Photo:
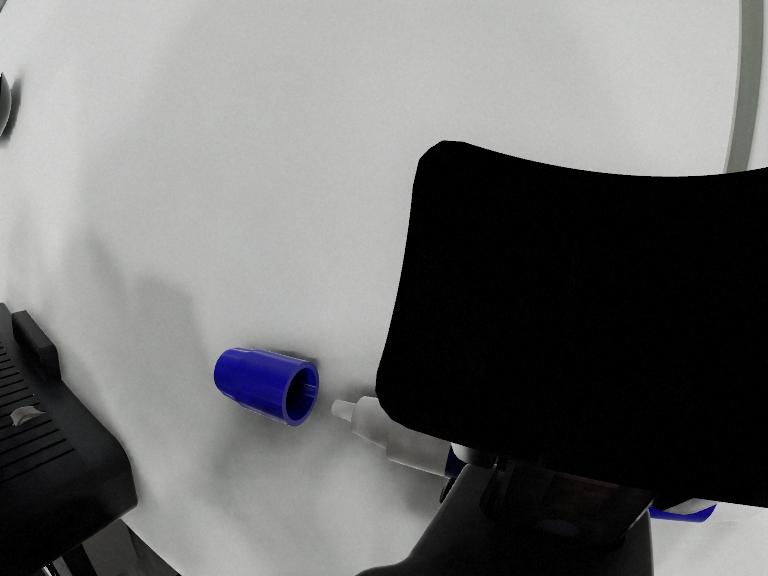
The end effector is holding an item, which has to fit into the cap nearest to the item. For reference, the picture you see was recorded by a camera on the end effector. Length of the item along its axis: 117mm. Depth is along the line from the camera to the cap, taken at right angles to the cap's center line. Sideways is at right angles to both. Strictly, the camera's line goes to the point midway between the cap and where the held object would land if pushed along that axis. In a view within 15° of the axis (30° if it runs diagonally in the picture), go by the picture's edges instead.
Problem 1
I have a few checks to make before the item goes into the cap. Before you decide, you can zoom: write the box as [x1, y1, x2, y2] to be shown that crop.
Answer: [280, 250, 520, 490]
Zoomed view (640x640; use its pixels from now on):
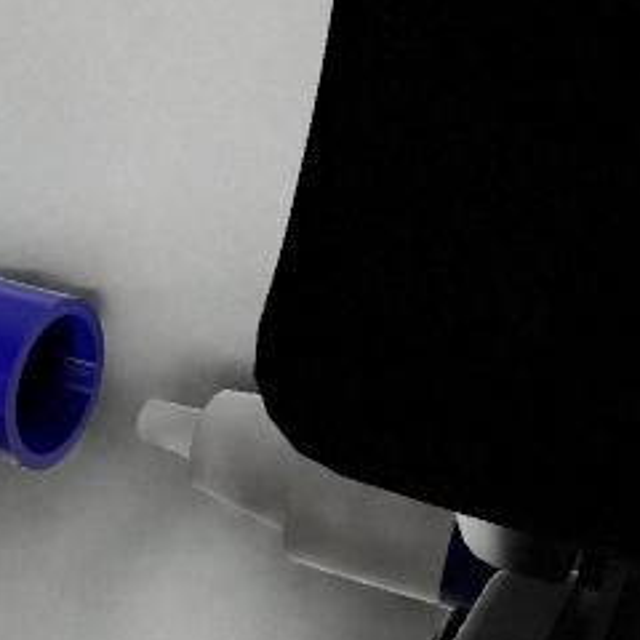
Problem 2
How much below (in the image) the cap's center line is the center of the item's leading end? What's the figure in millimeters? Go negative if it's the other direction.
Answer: 1
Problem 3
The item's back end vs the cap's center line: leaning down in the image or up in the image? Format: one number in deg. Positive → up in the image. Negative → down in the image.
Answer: -2.1
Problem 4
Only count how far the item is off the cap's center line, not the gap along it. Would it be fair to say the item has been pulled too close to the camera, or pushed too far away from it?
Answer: pushed
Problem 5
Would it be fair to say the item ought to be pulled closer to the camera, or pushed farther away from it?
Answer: pulled
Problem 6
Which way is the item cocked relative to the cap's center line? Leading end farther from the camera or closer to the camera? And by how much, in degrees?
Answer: 0.0°
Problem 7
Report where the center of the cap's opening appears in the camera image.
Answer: [57, 384]
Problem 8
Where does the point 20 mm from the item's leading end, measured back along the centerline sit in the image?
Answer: [336, 477]
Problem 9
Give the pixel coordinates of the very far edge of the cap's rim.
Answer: [90, 395]
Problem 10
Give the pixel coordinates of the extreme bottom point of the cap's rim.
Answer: [37, 454]
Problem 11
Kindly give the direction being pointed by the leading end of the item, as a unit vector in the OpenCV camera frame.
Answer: [-0.91, -0.17, 0.37]
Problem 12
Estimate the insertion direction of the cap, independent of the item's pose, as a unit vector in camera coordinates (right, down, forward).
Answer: [-0.92, -0.14, 0.36]
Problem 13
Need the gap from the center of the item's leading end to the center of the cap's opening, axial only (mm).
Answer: 10 mm
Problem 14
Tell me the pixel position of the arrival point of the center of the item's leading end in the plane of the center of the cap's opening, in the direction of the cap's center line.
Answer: [63, 392]
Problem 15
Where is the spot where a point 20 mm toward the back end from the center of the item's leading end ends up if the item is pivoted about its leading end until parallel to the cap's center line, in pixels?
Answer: [338, 470]
